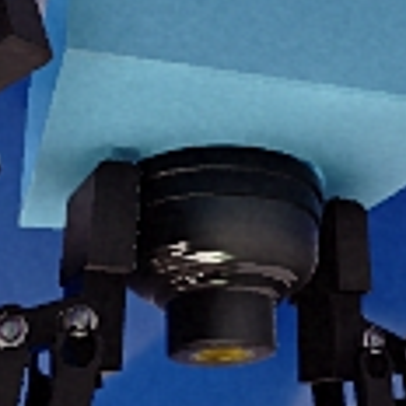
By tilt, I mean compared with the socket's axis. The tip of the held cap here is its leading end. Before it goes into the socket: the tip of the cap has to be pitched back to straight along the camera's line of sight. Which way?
Toward the lens

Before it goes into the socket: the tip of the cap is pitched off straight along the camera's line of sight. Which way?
Away from the lens
